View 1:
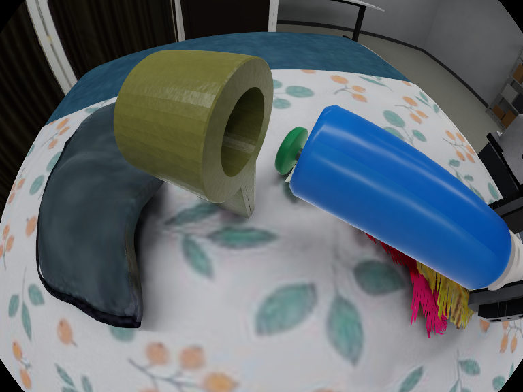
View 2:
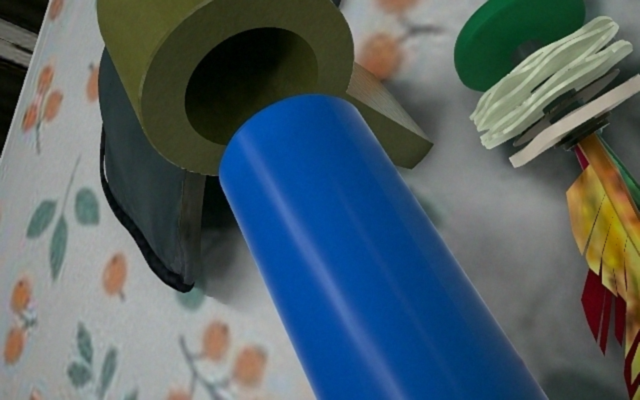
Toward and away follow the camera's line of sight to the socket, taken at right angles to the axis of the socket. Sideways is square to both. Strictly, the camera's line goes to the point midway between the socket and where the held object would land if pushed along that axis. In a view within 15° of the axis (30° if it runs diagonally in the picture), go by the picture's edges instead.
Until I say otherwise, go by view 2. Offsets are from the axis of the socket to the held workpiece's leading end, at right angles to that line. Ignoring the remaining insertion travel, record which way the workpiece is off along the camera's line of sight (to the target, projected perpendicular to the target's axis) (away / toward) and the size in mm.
Toward, 2.4 mm

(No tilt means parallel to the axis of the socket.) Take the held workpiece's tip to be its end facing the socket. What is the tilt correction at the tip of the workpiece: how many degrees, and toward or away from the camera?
5° away from the camera

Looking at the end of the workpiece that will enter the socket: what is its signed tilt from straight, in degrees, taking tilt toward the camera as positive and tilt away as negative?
5°

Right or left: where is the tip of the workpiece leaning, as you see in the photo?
right
